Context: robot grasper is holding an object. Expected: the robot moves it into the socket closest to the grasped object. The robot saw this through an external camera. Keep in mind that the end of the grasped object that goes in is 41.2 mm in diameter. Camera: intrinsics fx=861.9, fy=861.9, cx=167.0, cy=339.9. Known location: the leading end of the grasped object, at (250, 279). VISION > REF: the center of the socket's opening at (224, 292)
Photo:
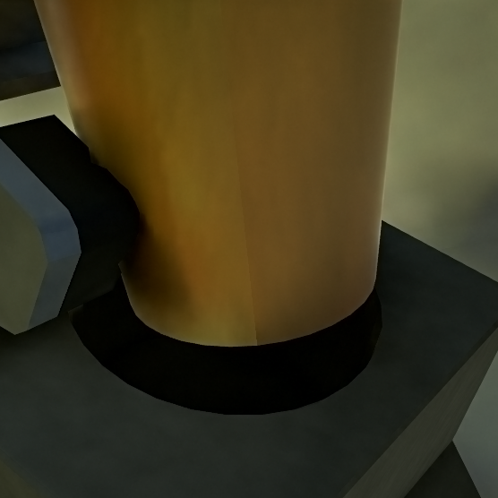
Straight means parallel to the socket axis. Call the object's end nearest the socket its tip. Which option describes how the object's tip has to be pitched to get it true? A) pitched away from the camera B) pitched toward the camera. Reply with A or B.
A

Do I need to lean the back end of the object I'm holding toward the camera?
Yes.

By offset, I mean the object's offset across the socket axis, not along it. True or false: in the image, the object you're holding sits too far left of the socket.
False

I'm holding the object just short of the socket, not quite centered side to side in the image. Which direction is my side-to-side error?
Rightward.

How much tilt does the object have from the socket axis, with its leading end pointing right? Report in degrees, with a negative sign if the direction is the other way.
15

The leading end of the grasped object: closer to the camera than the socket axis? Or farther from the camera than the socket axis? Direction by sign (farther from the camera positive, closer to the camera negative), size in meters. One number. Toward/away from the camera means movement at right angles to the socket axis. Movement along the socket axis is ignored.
-0.003
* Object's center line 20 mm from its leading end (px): (236, 143)
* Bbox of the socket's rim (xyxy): [65, 198, 381, 414]
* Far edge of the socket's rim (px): (242, 200)
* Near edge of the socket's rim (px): (200, 411)
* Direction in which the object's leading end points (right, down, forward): [0.14, 0.84, 0.52]
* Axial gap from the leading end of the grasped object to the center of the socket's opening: 0.005 m
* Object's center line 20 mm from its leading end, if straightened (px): (273, 159)
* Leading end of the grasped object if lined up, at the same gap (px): (229, 264)
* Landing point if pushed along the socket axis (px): (244, 307)
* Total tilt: 18°
